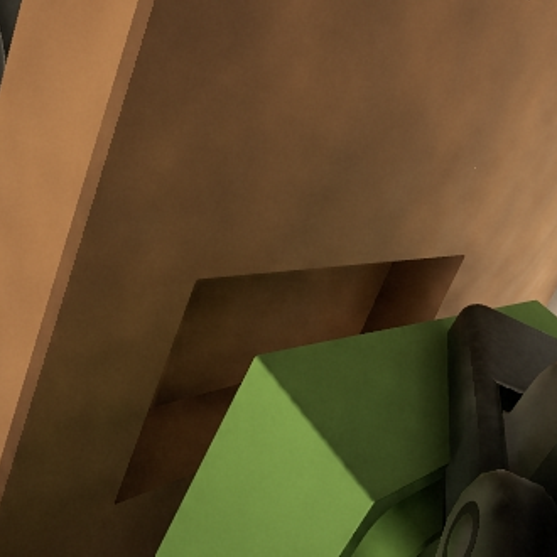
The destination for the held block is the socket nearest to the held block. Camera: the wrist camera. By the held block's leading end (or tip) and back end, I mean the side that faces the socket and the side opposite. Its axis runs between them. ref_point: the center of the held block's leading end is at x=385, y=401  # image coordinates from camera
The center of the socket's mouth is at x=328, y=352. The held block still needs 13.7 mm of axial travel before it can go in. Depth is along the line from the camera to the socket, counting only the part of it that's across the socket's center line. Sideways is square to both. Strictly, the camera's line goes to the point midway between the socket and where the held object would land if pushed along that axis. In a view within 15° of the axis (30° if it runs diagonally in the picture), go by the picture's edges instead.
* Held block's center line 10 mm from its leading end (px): x=430, y=451
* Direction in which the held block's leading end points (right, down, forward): [-0.66, -0.58, 0.48]
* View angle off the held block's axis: 69°
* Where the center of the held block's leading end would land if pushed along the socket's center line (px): x=321, y=349
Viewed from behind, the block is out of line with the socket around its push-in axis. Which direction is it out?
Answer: Counterclockwise
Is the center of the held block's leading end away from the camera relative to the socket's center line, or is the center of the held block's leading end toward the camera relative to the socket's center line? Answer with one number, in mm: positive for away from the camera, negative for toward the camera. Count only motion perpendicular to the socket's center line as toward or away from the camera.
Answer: -2.4
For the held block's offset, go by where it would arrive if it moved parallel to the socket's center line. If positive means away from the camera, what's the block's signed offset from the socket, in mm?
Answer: -2.4 mm
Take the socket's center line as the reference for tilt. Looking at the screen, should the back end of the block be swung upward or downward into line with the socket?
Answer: upward
